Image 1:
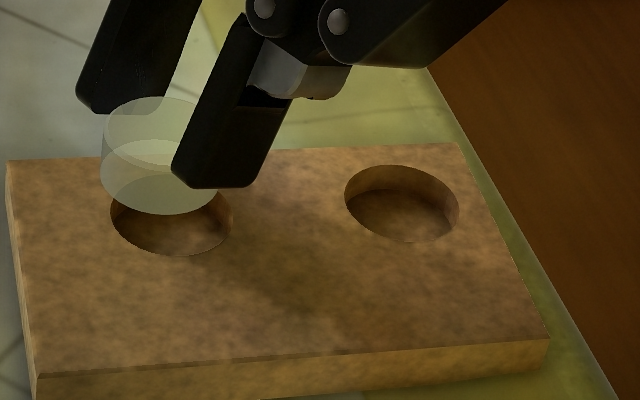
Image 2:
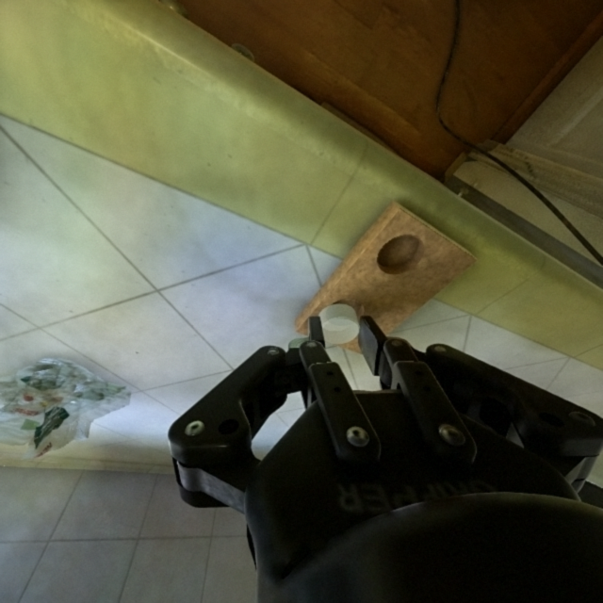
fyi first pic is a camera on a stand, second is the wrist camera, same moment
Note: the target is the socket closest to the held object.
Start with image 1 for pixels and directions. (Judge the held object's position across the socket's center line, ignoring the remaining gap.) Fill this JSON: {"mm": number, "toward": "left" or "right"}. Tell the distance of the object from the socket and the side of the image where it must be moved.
{"mm": 3.6, "toward": "right"}
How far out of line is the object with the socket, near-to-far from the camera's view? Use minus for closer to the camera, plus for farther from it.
+5.8 mm
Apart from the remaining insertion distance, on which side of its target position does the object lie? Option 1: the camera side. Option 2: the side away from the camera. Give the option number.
2
